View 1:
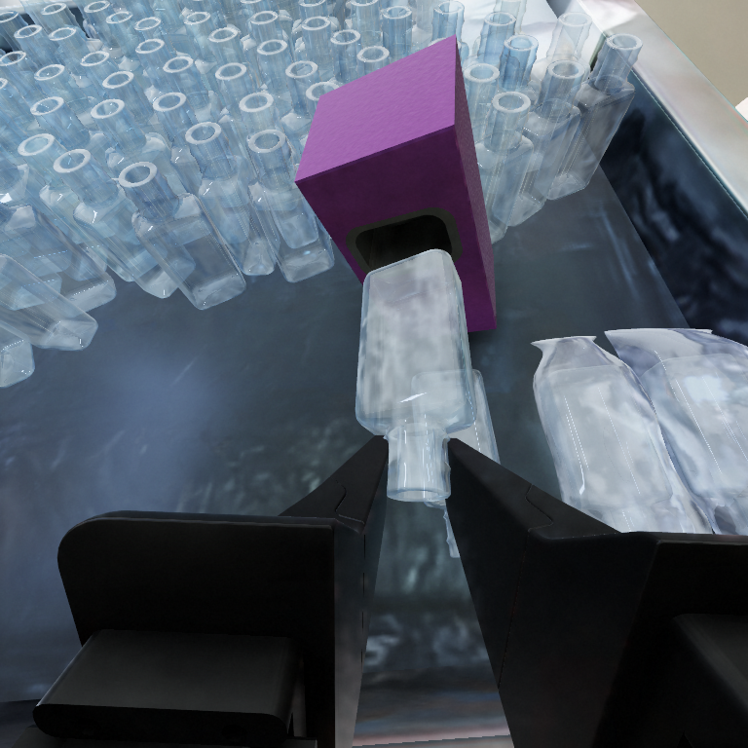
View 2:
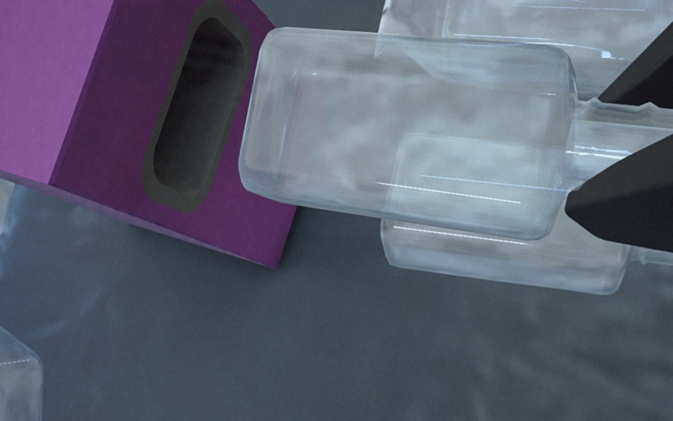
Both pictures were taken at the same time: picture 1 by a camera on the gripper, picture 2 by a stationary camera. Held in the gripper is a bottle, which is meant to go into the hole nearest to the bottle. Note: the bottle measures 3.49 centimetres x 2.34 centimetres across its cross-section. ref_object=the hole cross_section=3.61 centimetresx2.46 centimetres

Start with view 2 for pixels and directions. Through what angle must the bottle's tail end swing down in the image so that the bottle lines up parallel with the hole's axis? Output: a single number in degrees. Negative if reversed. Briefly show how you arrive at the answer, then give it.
Leading end at (268, 115)
50 mm back along its center line: (503, 141)
If it were straight, that would be at (499, 171)
The difference has a component of 29.9 px up in the image
At about 5.29 px/mm, that's 29.9 / 5.29 = 5.7 mm
Its tail end leans asin(5.7 / 50) = 7° that way, so its leading end points down in the image
Final answer: 7

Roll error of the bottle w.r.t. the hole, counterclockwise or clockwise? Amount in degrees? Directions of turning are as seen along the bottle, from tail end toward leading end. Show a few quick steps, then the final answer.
Across its leading end, its midline runs from (253, 194) to (283, 37)
Matched to the hole, that would run from (251, 192) to (286, 39)
So it's rolled about 4° counterclockwise
Final answer: 4 deg counterclockwise

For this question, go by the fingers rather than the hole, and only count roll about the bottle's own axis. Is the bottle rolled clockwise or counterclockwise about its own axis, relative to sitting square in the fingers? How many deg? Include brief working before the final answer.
Across its leading end, its midline runs from (253, 194) to (283, 37)
Square in the fingers, that would run from (238, 178) to (296, 57)
So it's rolled about 27° counterclockwise
Final answer: 27 deg counterclockwise

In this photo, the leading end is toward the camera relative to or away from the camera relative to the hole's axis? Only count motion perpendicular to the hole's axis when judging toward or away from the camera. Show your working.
View 2: leading end at (268, 115), hole at (202, 109)
View 1: leading end at (411, 278), hole at (403, 247)
Let g be the gap along the axis, d the offset away from view 2's camera, and s the offset downward in view 2
s ≈ -2.2 mm
In view 2 it looks 13.8 mm out along the axis: 0.87 g + 0.5 d = 13.8
In view 1 it looks 4.2 mm across the axis (right is positive): 0.57 d - 0.82 s = 4.2
Solving: g = 13.4 mm, d = 4.2 mm
Final answer: away

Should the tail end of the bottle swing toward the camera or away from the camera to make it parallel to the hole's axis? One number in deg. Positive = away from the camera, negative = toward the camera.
2

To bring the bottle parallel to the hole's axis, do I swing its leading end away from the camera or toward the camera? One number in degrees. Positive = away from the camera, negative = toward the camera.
-2
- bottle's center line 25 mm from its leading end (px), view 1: (413, 330)
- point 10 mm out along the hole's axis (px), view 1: (401, 266)
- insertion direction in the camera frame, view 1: [0.11, -0.90, 0.42]
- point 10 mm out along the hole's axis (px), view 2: (243, 119)
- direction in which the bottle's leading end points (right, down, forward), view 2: [-0.92, -0.14, 0.37]
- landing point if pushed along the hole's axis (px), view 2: (213, 101)
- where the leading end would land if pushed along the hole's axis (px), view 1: (413, 252)
